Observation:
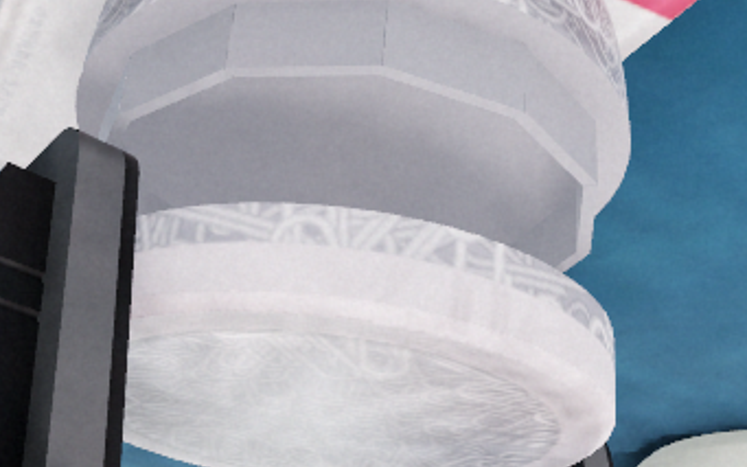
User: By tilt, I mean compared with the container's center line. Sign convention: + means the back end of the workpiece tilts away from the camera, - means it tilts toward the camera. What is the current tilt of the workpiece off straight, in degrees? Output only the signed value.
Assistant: +3
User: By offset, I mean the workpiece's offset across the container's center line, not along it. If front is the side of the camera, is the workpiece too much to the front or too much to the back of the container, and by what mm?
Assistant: Too much to the back, 8.1 mm.
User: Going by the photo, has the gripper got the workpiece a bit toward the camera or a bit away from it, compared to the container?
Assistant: A bit away from the camera, 8.1 mm.
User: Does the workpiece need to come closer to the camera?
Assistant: Yes.
